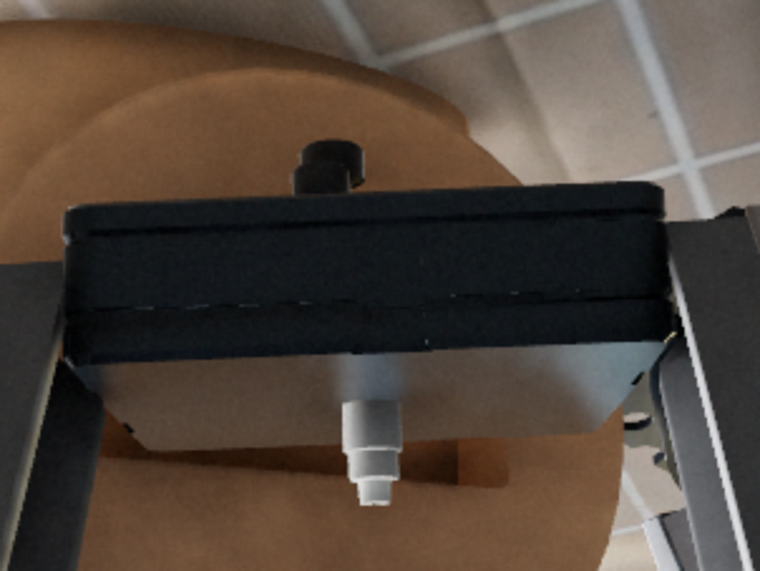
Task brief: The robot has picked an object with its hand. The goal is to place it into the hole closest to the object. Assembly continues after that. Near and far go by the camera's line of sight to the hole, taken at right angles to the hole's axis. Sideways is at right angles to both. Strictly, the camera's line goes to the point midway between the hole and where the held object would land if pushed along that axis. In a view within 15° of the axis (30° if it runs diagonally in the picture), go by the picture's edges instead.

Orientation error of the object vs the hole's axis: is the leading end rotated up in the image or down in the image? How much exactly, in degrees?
down, 10 degrees

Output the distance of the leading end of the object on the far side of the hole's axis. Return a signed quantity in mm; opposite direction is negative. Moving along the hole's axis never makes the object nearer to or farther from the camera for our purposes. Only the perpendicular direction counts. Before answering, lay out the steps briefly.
Leading end at (369, 383), hole at (305, 406)
Gap along the axis ≈ 17.6 mm
Pushed straight in, it lands at (325, 408)
Its miss has a component of 16.4 px away from the camera
Scale that way ≈ 7.07 px/mm
Offset = 16.4 / 7.07 = 2.3 mm
So: 2.3

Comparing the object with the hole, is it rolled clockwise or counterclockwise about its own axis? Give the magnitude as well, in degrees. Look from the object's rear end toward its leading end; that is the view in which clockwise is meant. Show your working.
Across its leading end, its midline runs from (146, 392) to (592, 374)
Matched to the hole, that would run from (146, 376) to (593, 390)
So it's rolled about 4° counterclockwise
So: counterclockwise, 4 degrees

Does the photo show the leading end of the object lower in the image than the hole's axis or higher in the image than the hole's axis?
lower

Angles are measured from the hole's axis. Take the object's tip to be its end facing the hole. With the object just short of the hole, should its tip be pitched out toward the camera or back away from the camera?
Out toward the camera

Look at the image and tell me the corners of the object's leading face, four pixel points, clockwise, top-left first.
(145, 333), (588, 315), (596, 434), (147, 453)

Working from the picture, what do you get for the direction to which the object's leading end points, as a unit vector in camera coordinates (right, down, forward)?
[0.00, 0.20, 0.98]

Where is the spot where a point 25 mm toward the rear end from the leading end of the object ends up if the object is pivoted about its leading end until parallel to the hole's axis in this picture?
(445, 341)

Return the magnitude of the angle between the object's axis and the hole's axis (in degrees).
20 degrees
